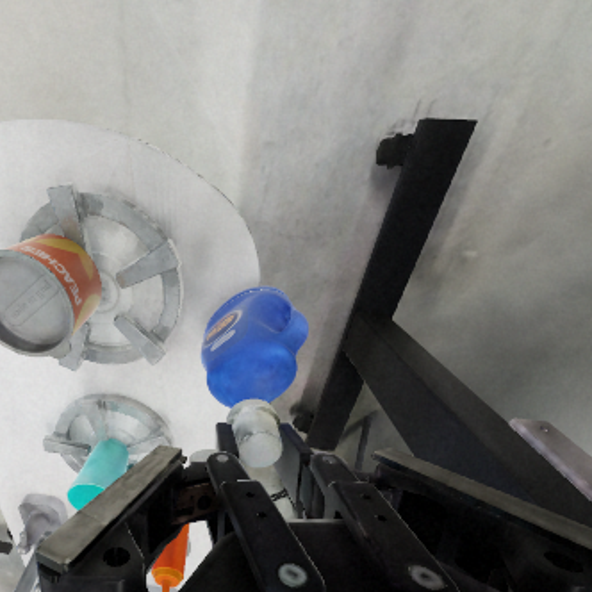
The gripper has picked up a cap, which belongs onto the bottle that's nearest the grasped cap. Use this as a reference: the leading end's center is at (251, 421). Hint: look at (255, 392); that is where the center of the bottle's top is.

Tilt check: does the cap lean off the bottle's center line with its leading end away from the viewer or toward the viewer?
away

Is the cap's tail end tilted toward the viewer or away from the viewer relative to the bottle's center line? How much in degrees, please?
7 deg toward

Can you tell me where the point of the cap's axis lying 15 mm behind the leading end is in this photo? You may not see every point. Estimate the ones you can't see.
(256, 438)

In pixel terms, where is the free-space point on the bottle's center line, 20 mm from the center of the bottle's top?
(258, 413)

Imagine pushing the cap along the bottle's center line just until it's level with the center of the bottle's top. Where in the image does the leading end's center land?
(249, 393)
